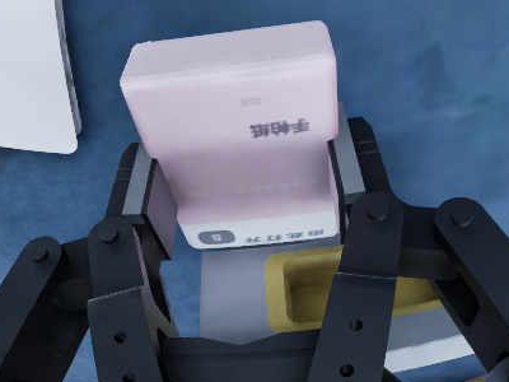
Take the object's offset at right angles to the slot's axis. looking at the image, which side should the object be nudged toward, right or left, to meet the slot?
right

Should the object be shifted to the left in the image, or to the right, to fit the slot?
It should be shifted to the right.

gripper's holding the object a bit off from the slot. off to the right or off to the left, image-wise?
to the left

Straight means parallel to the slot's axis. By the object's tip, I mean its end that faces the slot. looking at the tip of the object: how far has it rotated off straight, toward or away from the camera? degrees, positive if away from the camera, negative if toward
-5°

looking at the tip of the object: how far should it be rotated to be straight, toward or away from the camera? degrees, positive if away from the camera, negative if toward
+5°

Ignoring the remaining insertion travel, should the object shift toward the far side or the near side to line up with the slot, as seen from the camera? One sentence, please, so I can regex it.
It should shift toward the near side.
